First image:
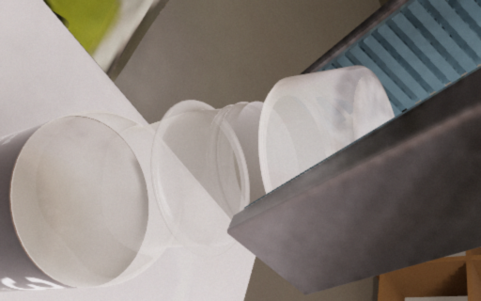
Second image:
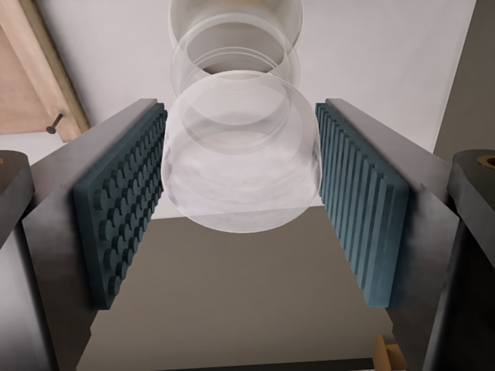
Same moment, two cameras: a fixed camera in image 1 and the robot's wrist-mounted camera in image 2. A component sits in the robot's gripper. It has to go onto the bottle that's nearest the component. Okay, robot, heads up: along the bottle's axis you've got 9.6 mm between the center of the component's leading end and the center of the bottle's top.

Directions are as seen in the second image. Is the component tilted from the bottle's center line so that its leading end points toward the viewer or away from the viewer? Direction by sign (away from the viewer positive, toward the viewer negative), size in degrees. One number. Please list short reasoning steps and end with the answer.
If it were straight, the component would be seen about 37° from end-on
It's seen about 39° from end-on
Its tail end leans 39 - 37 = 2° away from the viewer, so its leading end points toward the viewer
Answer: -2
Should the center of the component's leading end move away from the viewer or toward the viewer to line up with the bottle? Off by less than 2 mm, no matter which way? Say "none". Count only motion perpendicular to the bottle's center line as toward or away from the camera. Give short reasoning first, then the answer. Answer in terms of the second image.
The second image: leading end at (242, 135), bottle at (234, 107)
The first image: leading end at (300, 163), bottle at (259, 166)
Let g be the gap along the axis, d the offset away from the second image's camera, and s the offset to the right in the second image
s ≈ 2.3 mm
In the second image it looks 7.7 mm out along the axis: 0.55 g + 0.84 d - 0.01 s = 7.7
In the first image it looks 10.2 mm out along the axis: 0.87 g + 0.29 d + 0.4 s = 10.2
Solving: g = 9.7 mm, d = 2.8 mm
Answer: Toward
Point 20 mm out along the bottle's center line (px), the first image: (333, 152)
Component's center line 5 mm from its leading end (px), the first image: (319, 160)
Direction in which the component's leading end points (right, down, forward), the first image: [-0.84, 0.15, 0.52]
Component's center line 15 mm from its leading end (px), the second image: (241, 172)
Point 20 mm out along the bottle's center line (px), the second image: (233, 150)
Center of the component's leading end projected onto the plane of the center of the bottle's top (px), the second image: (242, 115)
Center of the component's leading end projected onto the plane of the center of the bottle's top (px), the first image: (266, 169)
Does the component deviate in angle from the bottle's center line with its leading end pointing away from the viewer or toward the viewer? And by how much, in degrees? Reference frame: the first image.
0°
